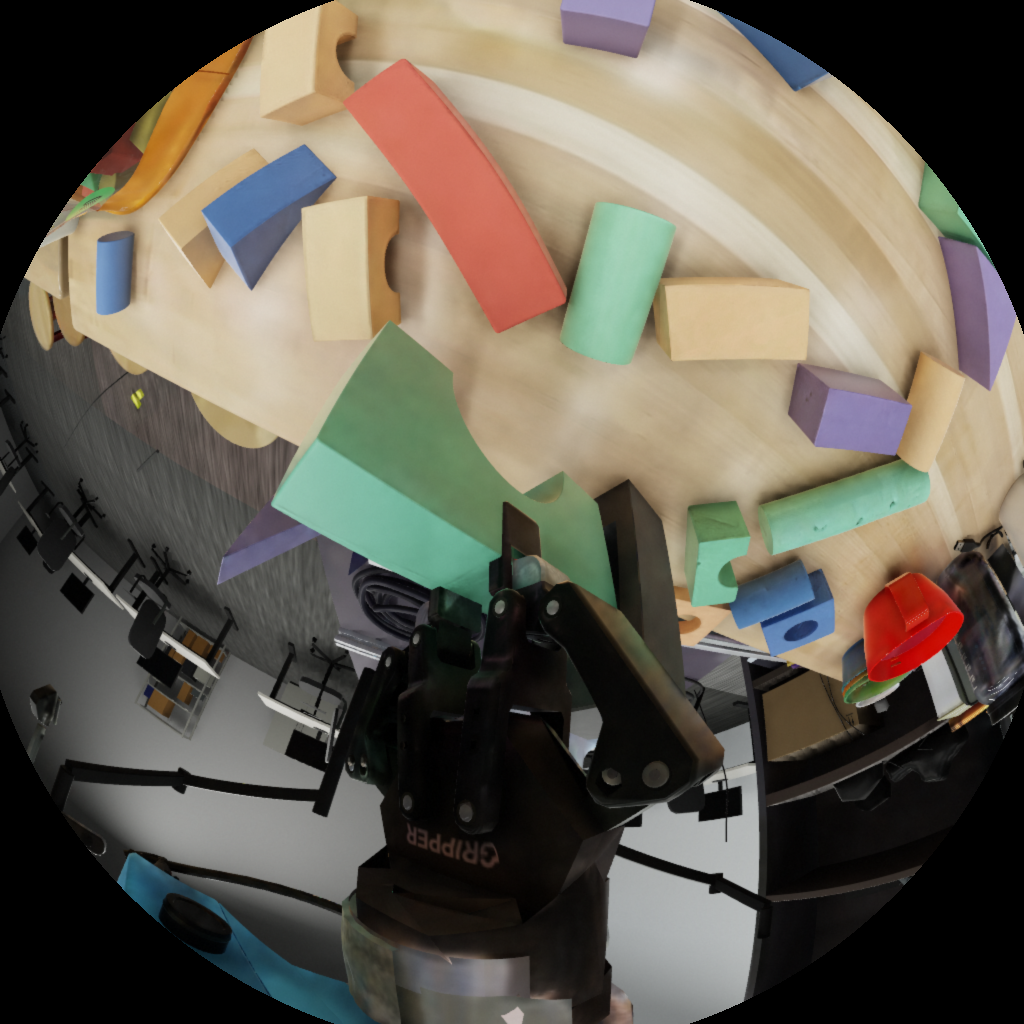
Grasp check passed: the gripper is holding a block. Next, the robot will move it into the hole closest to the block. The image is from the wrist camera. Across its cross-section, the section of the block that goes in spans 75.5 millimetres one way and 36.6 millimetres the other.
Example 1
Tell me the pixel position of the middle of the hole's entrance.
(590, 580)
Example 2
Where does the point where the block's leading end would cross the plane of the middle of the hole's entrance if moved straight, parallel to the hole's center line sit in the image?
(591, 579)
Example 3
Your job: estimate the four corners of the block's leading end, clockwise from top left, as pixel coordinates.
(549, 528), (598, 503), (620, 623), (558, 643)
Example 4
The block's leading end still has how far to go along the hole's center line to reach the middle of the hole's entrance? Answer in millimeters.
10.0 mm
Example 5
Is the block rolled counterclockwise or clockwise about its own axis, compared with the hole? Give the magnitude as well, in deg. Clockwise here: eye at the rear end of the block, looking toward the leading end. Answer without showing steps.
counterclockwise, 1°
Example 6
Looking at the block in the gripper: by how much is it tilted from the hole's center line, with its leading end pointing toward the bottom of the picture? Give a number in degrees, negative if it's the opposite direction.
-5
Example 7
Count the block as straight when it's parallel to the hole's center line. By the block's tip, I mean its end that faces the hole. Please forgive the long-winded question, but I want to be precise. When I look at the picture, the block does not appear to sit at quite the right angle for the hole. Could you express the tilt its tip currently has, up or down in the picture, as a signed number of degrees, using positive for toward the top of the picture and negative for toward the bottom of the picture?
+5°
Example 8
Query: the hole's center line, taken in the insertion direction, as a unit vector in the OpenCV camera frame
[0.69, 0.61, 0.39]
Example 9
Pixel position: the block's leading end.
(580, 570)
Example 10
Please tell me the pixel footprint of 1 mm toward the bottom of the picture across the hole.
1.8
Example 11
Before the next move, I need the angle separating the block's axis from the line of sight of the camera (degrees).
40°
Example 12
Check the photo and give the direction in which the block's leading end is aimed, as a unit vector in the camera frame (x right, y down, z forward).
[0.66, 0.47, 0.59]
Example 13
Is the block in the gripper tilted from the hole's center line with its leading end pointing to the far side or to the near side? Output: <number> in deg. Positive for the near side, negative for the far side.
-14
